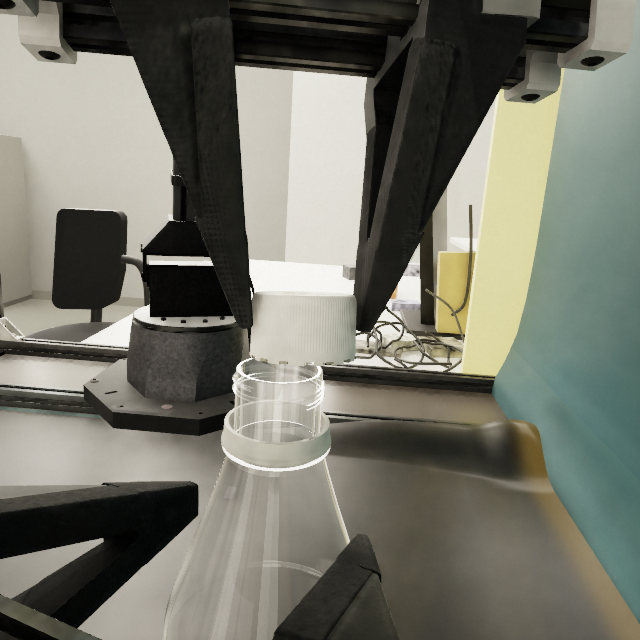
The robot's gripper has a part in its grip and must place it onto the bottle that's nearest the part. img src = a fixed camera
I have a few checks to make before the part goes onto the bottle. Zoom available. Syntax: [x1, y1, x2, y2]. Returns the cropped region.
[150, 230, 360, 440]
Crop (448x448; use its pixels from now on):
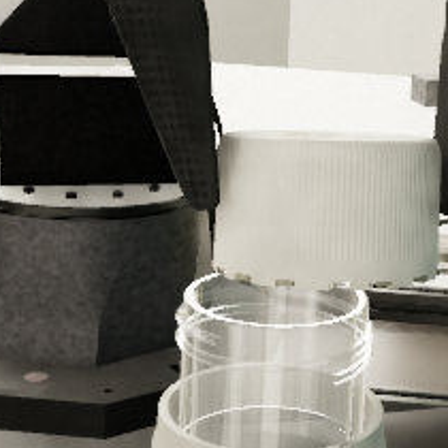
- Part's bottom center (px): (326, 270)
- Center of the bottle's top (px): (277, 295)
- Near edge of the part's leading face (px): (327, 291)
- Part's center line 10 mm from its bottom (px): (328, 196)
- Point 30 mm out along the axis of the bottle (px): (287, 69)
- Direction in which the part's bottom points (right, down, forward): [-0.03, 1.00, 0.09]
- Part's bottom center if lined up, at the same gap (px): (277, 276)
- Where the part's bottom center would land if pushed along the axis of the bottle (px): (325, 288)

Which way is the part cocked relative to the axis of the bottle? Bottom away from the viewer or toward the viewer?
Toward

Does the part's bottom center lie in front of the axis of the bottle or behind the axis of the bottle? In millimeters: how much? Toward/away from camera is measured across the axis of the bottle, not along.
3.5 mm behind

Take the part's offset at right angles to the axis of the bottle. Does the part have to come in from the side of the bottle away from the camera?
Yes

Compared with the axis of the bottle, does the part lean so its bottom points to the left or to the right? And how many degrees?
1 degree right

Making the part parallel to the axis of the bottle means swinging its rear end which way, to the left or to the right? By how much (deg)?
1 degree right
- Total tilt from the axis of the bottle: 9 degrees
